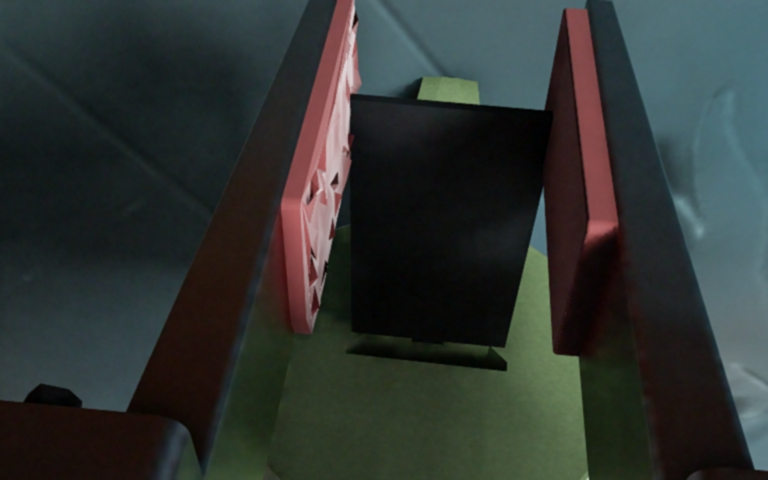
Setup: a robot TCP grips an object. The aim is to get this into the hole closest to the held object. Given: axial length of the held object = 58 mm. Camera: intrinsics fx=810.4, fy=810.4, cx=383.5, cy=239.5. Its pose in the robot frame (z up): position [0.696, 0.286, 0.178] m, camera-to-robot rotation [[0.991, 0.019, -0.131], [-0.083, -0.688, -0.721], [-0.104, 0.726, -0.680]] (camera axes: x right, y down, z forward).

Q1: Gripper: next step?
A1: Shift the object 2.4 mm towards the camera. Then slide it straight in.
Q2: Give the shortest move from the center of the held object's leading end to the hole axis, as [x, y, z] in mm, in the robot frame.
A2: [0.0, 0.0, 2.4]
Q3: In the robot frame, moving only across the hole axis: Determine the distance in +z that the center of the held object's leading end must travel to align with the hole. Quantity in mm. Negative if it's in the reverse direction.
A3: 2.4
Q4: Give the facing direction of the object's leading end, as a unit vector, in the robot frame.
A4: [-0.11, -0.99, -0.02]
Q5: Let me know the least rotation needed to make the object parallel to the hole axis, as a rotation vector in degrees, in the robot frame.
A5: [-1, 0, -1]
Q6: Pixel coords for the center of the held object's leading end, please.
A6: (427, 339)
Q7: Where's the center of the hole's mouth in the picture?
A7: (426, 350)
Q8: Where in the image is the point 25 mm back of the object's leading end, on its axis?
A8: (437, 253)
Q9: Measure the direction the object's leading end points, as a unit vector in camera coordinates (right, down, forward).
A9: [-0.02, 0.67, 0.74]
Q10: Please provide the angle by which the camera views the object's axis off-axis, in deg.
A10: 35
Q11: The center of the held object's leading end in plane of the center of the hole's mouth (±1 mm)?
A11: yes
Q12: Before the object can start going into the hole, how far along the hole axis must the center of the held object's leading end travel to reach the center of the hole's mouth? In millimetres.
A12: 0.1 mm
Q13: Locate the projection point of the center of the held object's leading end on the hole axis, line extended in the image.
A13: (426, 349)
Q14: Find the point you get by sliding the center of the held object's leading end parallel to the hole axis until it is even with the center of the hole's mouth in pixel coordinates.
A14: (427, 339)
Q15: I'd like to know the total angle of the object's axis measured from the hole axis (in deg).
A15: 1
